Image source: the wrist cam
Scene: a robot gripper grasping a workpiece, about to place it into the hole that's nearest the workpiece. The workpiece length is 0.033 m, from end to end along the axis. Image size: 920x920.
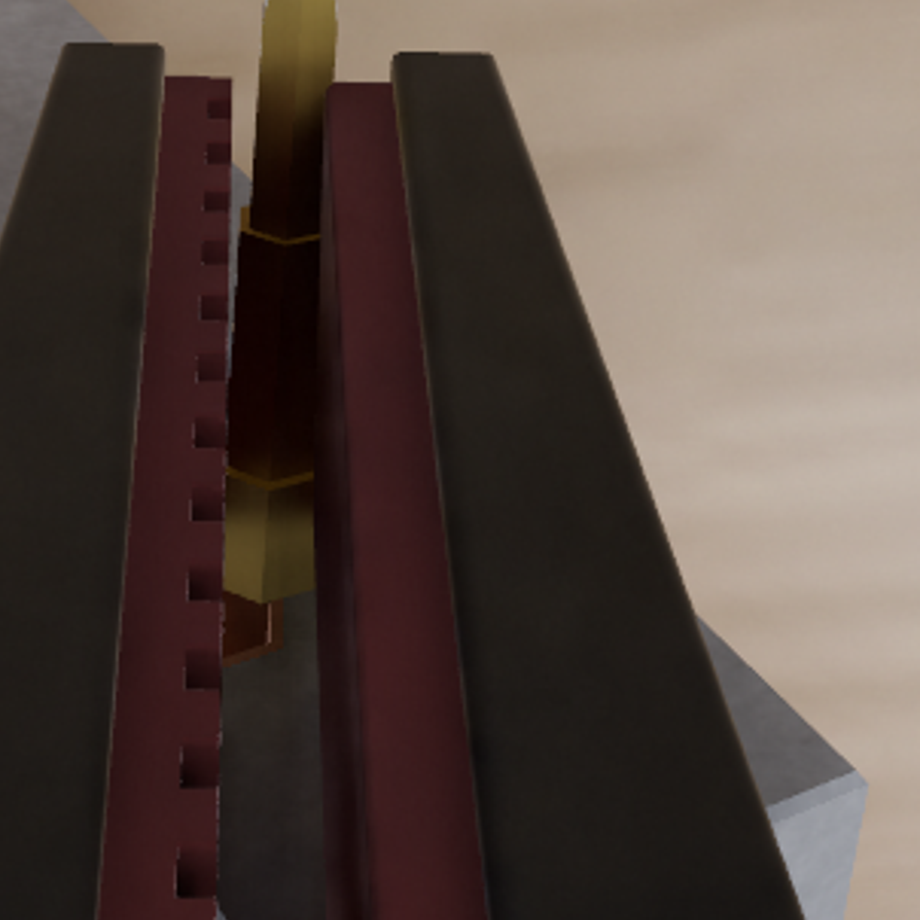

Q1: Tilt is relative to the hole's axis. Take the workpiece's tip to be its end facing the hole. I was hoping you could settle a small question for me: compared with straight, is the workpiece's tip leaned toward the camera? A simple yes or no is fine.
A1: Yes

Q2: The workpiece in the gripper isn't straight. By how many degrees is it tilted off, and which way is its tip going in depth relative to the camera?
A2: 5.2°, tip toward the camera

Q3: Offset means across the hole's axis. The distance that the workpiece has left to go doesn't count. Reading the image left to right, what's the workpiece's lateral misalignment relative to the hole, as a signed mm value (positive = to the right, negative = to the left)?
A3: +3 mm

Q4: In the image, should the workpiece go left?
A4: Yes

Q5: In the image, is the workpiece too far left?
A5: No
